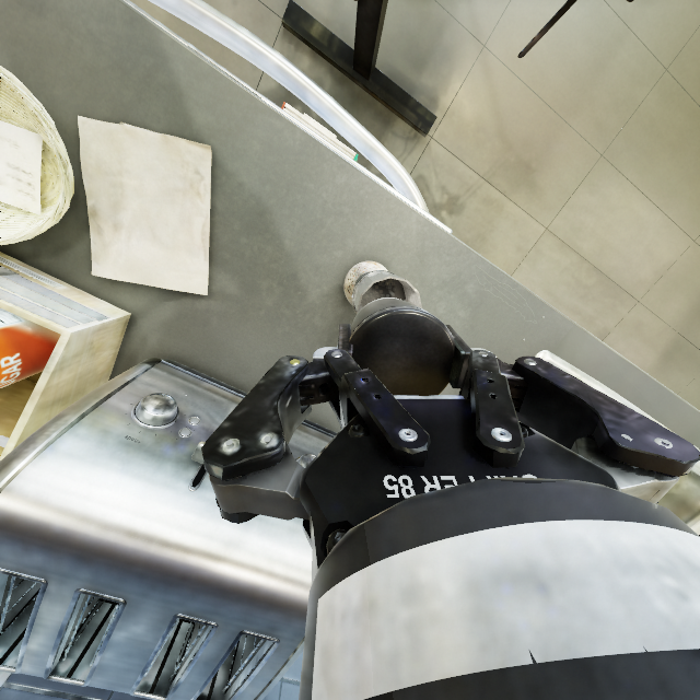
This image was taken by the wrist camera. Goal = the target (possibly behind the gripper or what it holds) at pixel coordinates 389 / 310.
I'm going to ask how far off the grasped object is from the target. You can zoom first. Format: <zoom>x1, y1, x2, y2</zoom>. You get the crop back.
<zoom>330, 260, 490, 420</zoom>
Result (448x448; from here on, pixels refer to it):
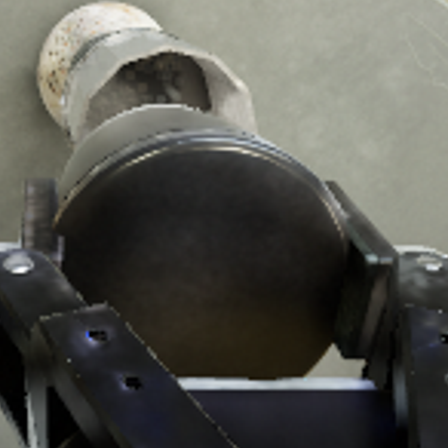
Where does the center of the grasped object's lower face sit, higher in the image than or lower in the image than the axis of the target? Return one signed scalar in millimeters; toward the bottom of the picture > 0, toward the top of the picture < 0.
12
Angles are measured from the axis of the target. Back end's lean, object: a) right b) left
b
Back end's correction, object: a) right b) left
a
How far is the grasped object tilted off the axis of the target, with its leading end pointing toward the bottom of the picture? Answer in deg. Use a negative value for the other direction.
-2
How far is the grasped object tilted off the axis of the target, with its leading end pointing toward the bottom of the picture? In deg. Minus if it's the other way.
-2
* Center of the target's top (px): (167, 139)
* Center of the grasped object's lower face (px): (158, 204)
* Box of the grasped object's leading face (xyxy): [57, 103, 259, 296]
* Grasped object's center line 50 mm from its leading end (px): (193, 290)
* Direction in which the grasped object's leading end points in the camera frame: [-0.01, -0.38, 0.93]
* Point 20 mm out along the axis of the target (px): (182, 156)
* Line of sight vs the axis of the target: 16°
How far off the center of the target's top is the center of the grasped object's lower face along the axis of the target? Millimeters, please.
Can't tell exactly from this far: about 17 to 39 mm. A closer look would help.
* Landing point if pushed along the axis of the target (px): (145, 182)
